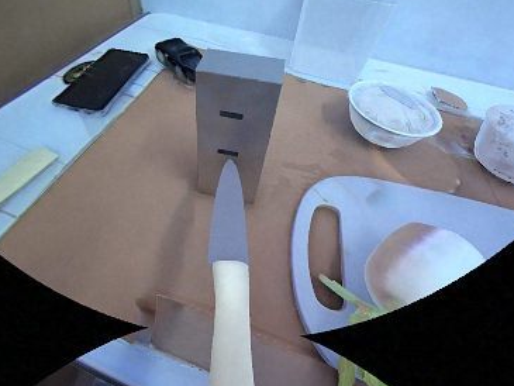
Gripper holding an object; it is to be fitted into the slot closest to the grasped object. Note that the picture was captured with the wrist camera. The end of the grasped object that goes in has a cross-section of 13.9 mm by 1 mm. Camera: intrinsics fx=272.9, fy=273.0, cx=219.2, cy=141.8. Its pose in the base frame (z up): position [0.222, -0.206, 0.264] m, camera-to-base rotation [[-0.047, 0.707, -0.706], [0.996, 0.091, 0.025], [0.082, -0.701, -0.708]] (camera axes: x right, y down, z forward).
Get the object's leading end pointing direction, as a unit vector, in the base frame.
[-0.97, 0.01, -0.24]

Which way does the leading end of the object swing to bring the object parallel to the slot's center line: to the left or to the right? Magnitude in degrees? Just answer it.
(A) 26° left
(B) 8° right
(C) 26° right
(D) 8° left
B

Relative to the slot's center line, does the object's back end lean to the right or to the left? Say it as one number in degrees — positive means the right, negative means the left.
+8

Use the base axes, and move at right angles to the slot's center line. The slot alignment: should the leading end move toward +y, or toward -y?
-y

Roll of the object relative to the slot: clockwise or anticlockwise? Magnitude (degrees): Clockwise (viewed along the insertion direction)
Hard to tell from this view: somewhere between 21° clockwise and 9° anticlockwise. A closer look or another angle would help.

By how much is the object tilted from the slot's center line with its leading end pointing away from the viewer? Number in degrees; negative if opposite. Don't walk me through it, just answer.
+15

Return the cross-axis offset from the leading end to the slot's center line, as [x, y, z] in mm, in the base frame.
[-0.6, -3.4, 2.4]
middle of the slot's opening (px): x=227, y=152
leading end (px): x=229, y=159
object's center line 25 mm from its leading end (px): x=229, y=177
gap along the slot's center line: 5.1 mm
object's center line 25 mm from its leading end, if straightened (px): x=223, y=182
